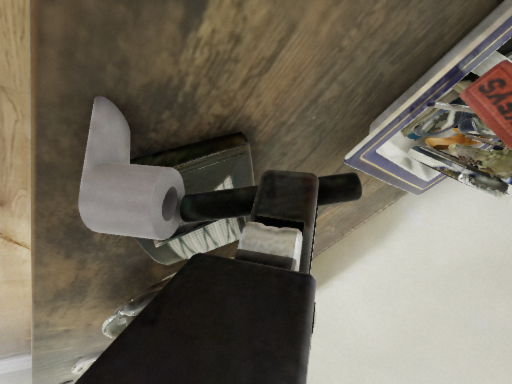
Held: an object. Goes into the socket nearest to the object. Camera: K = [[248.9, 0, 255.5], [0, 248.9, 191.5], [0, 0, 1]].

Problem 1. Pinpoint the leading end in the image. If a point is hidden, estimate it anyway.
[183, 208]
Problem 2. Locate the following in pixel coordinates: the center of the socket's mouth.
[170, 203]
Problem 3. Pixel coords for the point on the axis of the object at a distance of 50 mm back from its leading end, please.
[300, 193]
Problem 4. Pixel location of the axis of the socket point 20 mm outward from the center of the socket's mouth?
[219, 208]
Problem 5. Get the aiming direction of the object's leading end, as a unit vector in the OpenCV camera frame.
[-0.98, 0.13, 0.15]
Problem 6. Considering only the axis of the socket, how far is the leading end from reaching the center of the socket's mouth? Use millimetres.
2 mm
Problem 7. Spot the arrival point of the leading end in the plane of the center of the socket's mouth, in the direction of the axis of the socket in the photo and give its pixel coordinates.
[179, 208]
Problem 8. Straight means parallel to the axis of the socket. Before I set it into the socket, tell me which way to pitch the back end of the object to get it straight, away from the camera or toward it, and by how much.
Away from the camera by 3°
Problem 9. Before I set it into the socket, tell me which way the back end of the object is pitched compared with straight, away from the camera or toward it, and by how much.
Toward the camera by 3°
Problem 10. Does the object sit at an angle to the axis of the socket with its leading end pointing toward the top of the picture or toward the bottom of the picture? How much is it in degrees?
Down, 13 deg
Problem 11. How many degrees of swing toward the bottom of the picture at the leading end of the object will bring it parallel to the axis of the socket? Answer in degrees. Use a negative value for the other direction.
-13
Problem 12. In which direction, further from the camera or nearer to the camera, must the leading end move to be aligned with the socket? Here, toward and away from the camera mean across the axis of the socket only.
Nearer
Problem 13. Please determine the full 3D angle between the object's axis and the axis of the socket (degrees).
13 deg
